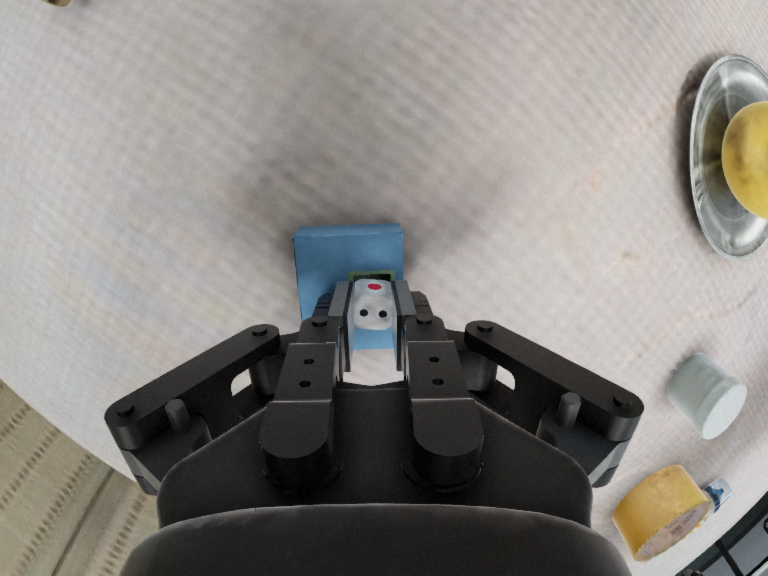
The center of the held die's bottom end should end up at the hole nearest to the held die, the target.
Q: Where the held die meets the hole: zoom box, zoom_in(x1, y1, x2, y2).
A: zoom_in(320, 250, 420, 350)
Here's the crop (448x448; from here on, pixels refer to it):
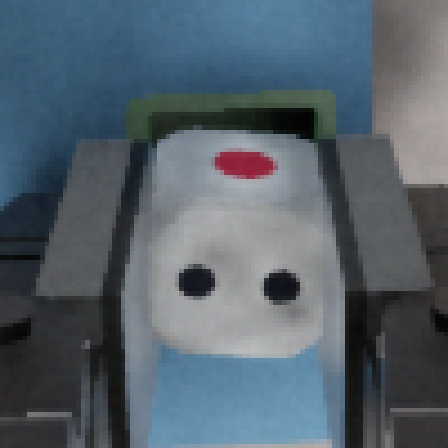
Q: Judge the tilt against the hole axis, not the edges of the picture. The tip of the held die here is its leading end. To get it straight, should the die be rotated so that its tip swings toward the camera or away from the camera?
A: Away from the camera
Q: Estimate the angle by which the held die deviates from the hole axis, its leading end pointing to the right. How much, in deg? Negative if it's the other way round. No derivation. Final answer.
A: 0
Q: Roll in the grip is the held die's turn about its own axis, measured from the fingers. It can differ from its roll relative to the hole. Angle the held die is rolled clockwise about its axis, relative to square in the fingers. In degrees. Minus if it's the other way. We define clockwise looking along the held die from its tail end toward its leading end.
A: +6
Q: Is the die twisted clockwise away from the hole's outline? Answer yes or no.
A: Yes
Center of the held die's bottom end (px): (236, 203)
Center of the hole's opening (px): (234, 191)
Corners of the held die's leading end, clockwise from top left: (157, 122), (328, 133), (311, 280), (148, 270)
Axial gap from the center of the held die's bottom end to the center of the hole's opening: 3 mm
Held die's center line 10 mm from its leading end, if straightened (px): (238, 245)
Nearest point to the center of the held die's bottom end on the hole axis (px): (235, 203)
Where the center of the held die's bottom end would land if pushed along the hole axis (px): (235, 191)
